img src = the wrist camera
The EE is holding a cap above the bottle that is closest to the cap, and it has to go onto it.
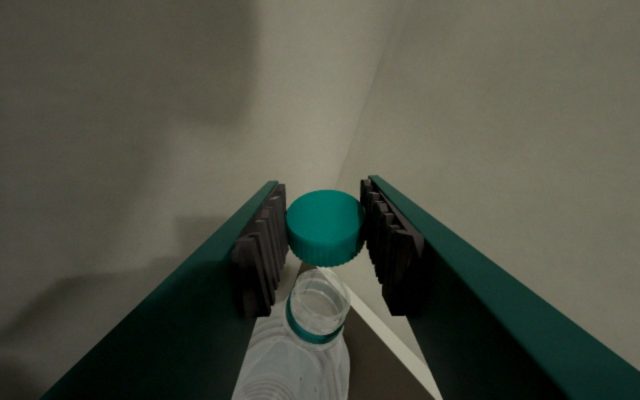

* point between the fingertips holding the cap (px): (324, 205)
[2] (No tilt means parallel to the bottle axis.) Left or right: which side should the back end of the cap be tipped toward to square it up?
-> Right
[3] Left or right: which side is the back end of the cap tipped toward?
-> Left
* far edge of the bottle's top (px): (330, 271)
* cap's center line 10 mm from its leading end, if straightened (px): (333, 212)
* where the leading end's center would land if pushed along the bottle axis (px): (306, 284)
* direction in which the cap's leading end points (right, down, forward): [0.06, 0.79, 0.61]
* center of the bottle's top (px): (323, 290)
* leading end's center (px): (326, 233)
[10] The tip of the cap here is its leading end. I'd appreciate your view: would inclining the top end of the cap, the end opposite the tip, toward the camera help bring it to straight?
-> No
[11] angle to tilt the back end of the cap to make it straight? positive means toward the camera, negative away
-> -20.1°
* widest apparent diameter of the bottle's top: 61 px
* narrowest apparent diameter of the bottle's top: 46 px
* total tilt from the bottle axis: 24.6°
